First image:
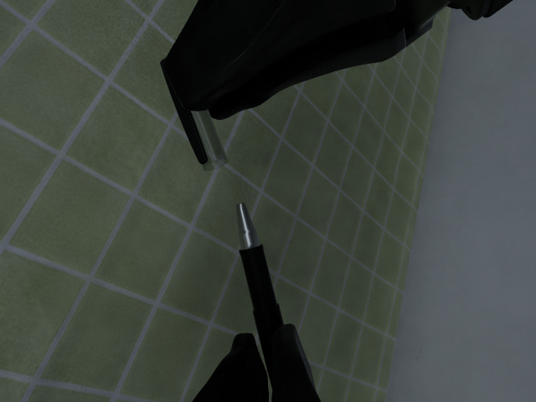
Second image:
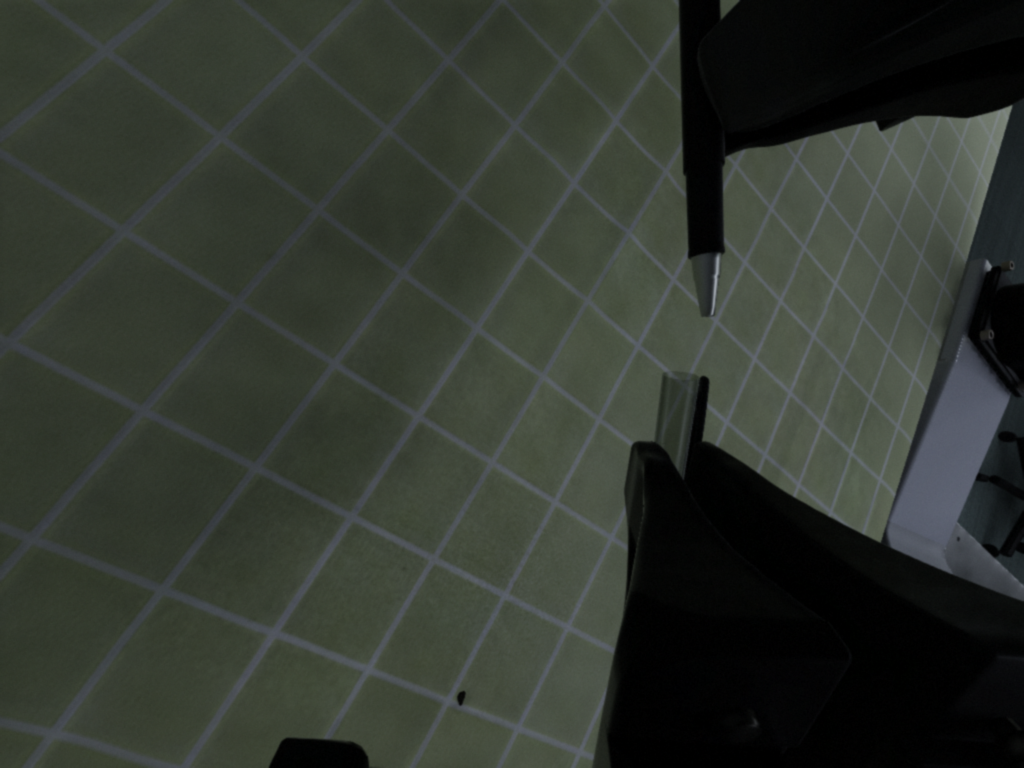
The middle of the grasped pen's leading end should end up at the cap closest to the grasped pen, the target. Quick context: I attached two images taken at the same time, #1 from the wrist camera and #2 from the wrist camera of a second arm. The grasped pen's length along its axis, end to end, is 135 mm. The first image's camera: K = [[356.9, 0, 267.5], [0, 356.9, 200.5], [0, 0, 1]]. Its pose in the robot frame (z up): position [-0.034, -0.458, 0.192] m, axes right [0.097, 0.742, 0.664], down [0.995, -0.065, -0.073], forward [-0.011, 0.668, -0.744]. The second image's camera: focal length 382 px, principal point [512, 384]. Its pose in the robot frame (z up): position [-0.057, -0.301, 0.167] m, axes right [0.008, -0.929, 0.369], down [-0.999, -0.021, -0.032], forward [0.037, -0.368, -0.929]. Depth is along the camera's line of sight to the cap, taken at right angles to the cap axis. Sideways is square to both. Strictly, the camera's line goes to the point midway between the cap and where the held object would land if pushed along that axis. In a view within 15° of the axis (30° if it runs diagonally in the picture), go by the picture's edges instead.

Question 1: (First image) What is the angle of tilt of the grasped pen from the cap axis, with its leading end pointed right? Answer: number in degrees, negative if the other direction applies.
7.6

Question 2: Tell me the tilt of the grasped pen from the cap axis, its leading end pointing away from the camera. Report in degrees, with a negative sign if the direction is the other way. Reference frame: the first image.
-10.0

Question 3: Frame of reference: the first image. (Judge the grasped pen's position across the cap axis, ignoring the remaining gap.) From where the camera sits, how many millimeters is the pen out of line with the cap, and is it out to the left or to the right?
3 mm, to the right

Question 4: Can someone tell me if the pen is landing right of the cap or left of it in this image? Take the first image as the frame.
It's landing right of it.

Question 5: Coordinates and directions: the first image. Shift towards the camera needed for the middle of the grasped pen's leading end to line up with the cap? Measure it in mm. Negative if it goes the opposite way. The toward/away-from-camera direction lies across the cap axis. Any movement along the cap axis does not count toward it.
-5

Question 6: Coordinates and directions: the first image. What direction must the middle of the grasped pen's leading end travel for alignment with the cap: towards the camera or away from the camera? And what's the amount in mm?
5 mm away
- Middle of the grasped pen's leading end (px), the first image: [239, 203]
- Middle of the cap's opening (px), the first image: [215, 165]
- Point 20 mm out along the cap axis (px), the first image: [235, 216]
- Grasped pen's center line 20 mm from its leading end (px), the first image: [253, 260]
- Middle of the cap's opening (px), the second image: [680, 375]
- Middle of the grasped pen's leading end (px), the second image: [707, 316]
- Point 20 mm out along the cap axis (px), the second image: [690, 303]
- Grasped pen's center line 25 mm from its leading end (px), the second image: [705, 217]
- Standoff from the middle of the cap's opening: 17 mm
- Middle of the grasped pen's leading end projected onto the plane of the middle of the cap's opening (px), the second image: [697, 380]
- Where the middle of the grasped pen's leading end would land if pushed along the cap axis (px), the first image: [222, 158]

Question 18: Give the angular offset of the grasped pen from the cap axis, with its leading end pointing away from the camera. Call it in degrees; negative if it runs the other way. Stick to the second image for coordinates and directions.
-8.5

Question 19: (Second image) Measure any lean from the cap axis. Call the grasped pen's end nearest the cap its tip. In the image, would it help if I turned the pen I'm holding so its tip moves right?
No

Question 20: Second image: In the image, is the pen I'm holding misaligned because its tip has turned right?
Yes
